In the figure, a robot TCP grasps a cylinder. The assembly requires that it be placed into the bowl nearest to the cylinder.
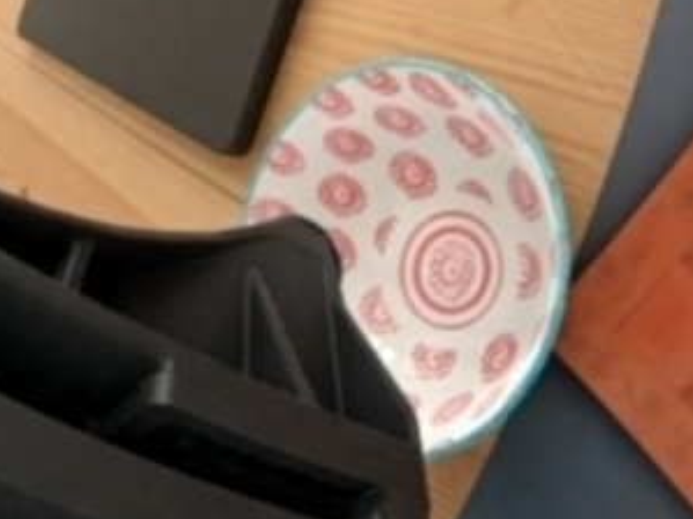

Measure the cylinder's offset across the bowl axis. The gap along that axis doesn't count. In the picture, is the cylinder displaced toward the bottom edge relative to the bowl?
Yes

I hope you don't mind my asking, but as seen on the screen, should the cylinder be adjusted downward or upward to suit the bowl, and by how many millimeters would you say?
Upward, 2 mm

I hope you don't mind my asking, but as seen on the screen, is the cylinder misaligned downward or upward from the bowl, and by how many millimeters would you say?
Downward, 2 mm

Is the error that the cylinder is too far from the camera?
Yes

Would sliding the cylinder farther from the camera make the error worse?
Yes

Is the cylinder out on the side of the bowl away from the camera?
Yes

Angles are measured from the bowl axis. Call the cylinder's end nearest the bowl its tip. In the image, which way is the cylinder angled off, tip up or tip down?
Tip up

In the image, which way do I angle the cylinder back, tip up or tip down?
Tip down

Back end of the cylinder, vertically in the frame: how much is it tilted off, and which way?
15°, down

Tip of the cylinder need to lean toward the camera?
Yes

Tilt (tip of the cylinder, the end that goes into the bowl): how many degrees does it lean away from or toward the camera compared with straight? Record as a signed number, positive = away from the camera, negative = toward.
12°
